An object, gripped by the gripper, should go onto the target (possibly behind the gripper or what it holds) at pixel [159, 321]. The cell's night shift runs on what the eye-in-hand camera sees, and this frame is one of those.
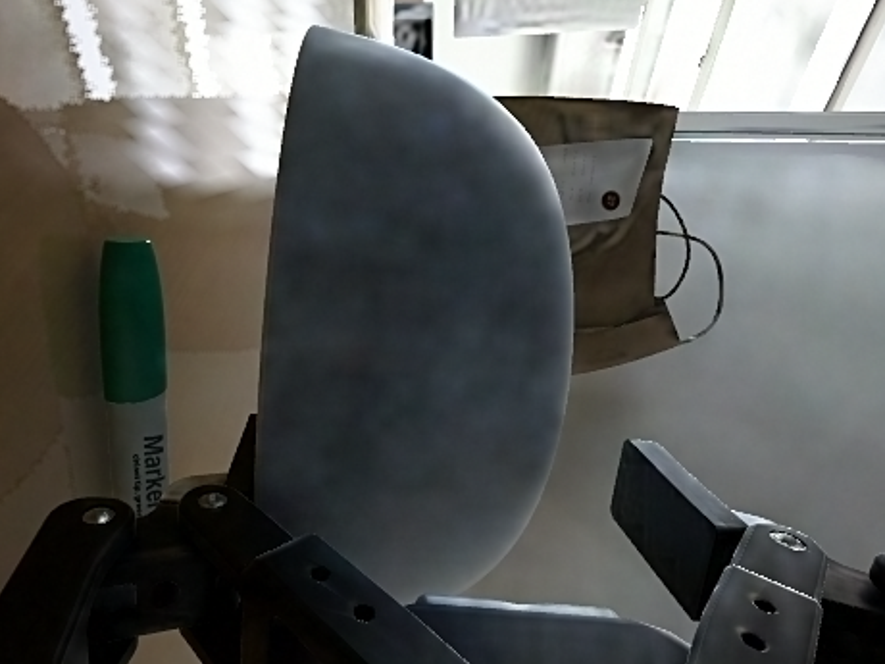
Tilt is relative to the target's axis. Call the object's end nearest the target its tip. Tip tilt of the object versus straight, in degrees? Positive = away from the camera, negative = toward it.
-9°
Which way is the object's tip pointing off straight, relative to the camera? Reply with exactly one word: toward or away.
toward
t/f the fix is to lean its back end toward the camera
true
